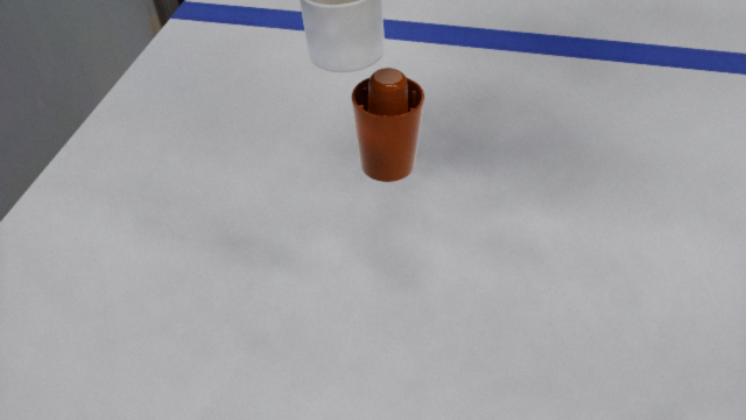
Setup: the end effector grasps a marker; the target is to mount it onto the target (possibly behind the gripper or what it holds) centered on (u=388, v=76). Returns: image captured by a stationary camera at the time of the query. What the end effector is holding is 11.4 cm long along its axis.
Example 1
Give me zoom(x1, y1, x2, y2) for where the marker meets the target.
zoom(260, 0, 450, 190)
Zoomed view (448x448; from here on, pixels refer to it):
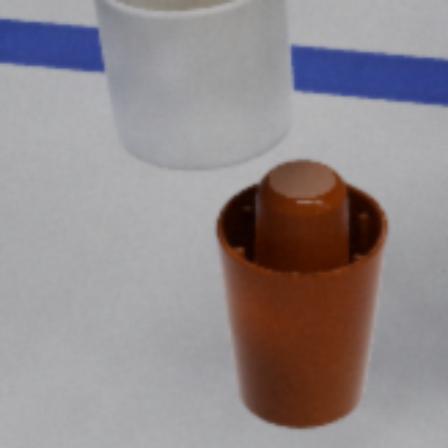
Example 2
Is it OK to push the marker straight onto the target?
Not yet. Tilt the marker's top 3° to the right, pivoting on its leading end. Shift the marker 9.6 mm to the right and 1.9 mm nearer to the camera. Then slide it straight on.
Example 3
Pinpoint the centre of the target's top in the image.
[302, 179]
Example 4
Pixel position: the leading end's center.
[205, 122]
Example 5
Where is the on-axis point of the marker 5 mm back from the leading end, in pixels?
[199, 77]
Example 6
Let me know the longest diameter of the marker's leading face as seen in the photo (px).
179 px
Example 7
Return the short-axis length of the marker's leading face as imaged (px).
95 px
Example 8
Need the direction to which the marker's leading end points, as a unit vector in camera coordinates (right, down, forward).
[0.07, 0.70, 0.71]
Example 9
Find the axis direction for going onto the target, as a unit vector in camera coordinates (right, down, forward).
[0.01, 0.68, 0.73]
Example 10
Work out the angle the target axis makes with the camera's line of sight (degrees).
56°
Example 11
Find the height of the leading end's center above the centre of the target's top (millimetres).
5.7 mm
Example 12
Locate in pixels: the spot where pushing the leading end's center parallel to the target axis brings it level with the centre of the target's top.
[207, 171]
